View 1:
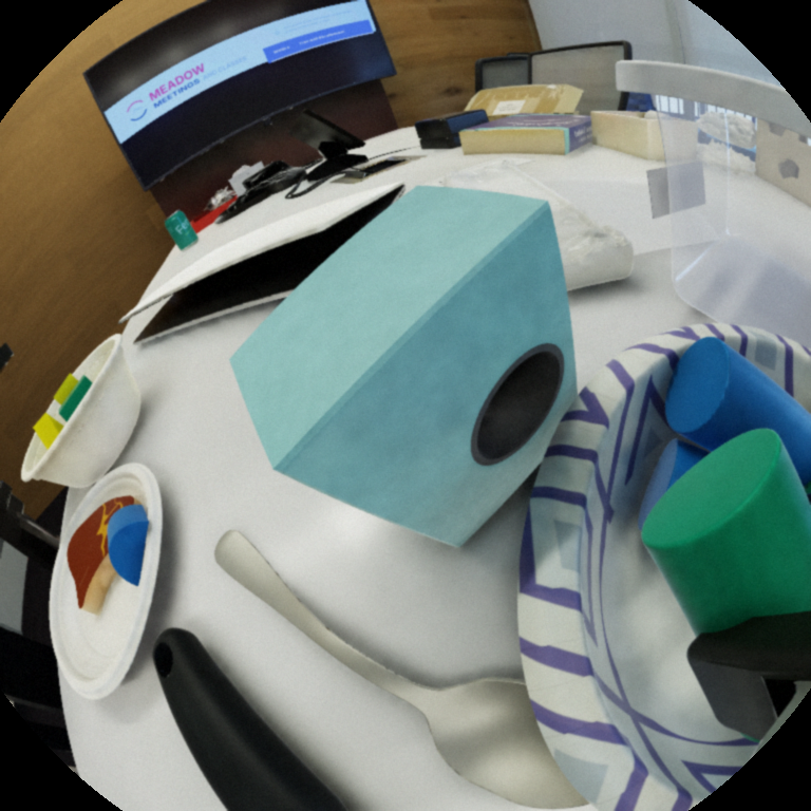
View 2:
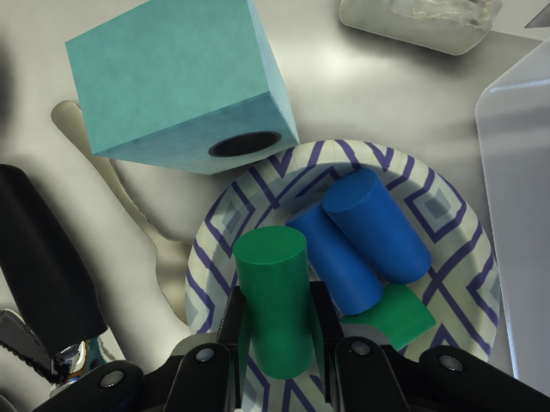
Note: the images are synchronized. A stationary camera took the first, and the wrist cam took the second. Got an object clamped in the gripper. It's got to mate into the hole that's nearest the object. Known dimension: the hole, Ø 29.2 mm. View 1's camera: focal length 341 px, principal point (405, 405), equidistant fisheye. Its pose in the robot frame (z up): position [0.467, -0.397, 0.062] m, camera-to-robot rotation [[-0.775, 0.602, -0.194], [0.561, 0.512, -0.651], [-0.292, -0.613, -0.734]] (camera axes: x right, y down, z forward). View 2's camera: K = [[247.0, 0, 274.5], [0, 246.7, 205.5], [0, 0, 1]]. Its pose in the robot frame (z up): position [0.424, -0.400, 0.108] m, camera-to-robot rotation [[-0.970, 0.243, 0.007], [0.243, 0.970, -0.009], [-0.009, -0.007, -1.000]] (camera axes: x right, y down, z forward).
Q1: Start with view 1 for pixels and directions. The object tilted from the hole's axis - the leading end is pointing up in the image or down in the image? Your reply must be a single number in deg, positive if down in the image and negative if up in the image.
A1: -18

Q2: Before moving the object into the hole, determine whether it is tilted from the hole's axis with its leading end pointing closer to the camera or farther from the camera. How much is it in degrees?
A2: Closer, 16 deg

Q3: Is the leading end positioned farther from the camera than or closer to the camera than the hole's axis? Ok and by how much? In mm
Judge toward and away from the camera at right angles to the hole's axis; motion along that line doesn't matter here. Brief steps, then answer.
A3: View 1: leading end at (708, 484), hole at (522, 408)
View 2: leading end at (269, 241), hole at (245, 145)
Let g be the gap along the axis, d the offset away from view 1's camera, and s the offset downward in view 1
s ≈ -9.1 mm
In view 1 it looks 32.9 mm out along the axis: 0.91 g + 0.42 d + 0.03 s = 32.9
In view 2 it looks -0.2 mm across the axis (right is positive): 0.59 d - 0.81 s = -0.2
Solving: g = 42.4 mm, d = -12.8 mm
Answer: Closer, 12.8 mm

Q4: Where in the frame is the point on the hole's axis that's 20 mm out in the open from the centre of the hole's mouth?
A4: (590, 458)

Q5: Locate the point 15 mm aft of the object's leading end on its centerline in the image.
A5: (743, 551)

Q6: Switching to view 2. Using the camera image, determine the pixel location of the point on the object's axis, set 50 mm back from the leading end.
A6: (282, 336)

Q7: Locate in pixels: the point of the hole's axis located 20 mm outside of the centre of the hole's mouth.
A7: (256, 189)

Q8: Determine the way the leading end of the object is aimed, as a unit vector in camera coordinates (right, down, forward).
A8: [-0.11, -0.92, -0.37]

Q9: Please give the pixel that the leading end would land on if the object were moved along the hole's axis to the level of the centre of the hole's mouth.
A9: (242, 134)

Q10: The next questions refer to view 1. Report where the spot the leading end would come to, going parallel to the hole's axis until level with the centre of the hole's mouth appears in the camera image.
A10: (522, 358)
